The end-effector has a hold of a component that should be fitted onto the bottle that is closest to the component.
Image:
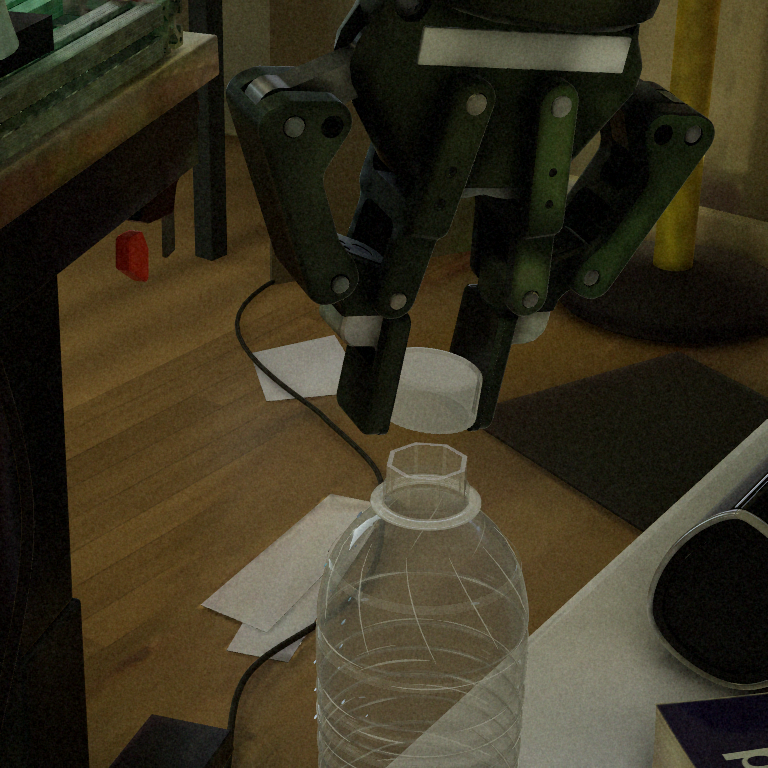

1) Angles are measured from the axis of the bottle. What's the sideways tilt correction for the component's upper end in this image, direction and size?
Left, 8°

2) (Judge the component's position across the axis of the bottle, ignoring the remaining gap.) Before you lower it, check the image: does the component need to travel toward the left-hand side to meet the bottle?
No

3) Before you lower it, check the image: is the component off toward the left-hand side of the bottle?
Yes

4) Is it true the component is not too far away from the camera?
No

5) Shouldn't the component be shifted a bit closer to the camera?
Yes

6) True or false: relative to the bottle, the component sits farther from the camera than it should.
True
